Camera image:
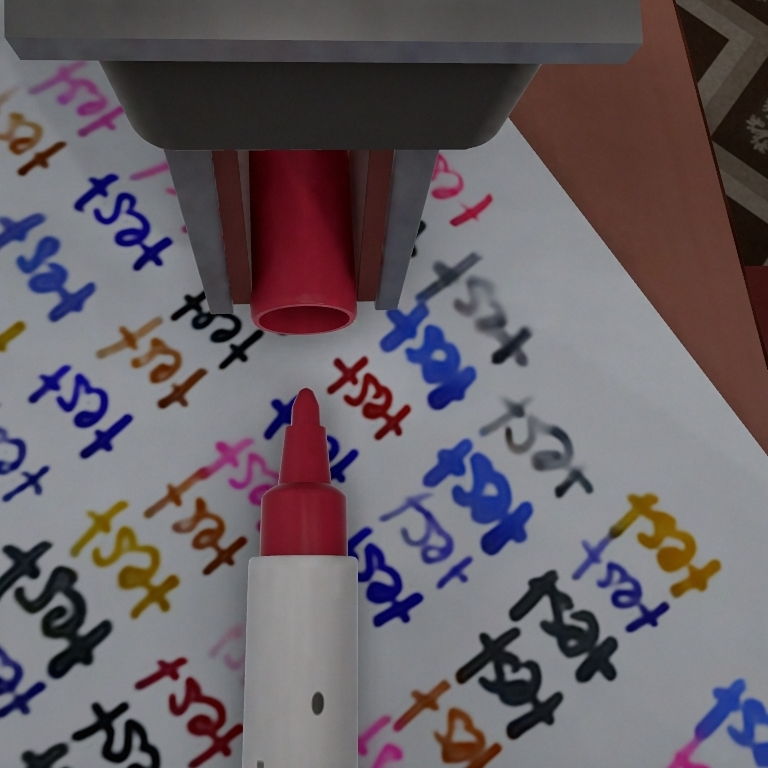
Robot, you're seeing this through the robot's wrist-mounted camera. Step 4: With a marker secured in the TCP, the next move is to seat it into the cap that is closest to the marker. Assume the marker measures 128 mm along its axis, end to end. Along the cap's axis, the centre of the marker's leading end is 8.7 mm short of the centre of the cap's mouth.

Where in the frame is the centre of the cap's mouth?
(304, 320)

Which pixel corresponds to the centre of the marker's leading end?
(306, 386)

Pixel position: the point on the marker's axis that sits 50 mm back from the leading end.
(301, 720)

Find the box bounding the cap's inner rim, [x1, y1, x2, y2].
[258, 305, 349, 333]

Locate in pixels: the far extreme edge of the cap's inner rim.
(304, 333)

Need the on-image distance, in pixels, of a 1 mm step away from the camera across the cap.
2.0

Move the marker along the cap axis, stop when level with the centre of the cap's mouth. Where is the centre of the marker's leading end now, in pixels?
(304, 334)

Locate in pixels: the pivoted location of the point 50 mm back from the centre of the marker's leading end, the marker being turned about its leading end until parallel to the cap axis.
(319, 718)

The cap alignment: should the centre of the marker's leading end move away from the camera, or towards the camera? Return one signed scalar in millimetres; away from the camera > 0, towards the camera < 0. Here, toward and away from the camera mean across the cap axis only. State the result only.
-8

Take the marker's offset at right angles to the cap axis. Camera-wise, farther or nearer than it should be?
Farther

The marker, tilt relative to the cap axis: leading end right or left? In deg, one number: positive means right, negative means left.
3
